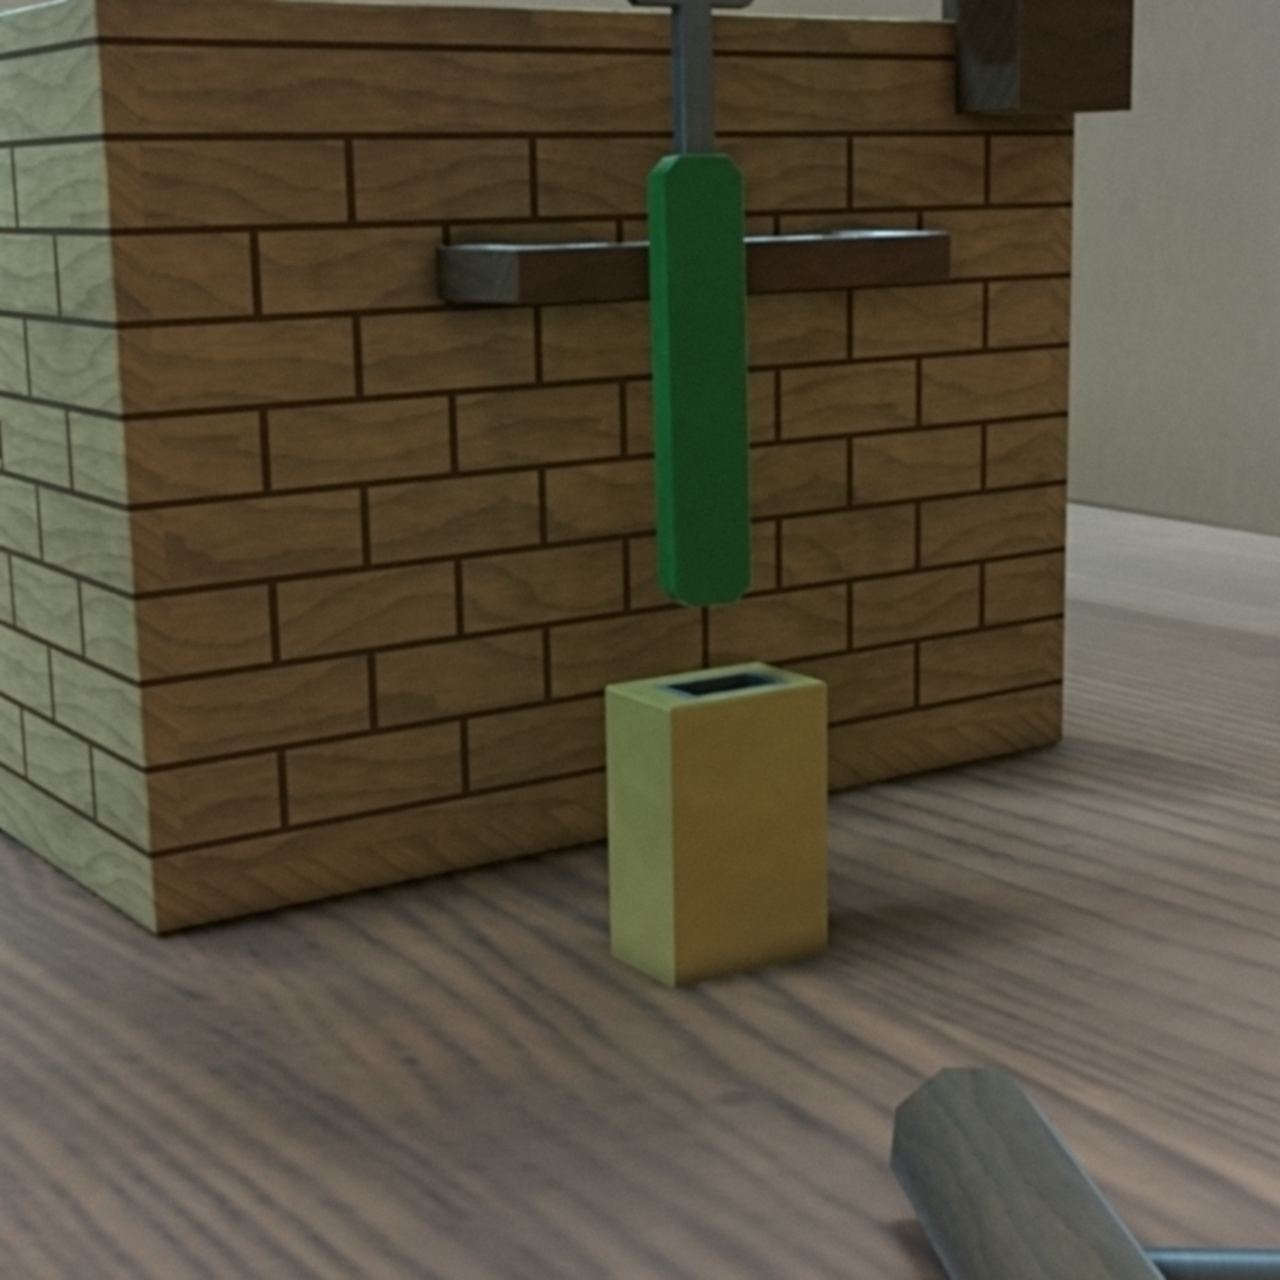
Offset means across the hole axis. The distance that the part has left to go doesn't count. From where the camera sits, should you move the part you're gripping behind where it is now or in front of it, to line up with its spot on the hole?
In front
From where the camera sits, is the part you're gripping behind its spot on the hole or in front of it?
Behind
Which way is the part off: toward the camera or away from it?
Away from the camera, 4 mm.
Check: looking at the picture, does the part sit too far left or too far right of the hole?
Too far left
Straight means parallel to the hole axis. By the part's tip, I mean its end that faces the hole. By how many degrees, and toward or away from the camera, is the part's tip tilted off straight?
3 degrees, toward the camera.
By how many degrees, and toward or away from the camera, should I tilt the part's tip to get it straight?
3 degrees, away from the camera.
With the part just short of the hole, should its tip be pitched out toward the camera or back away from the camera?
Back away from the camera
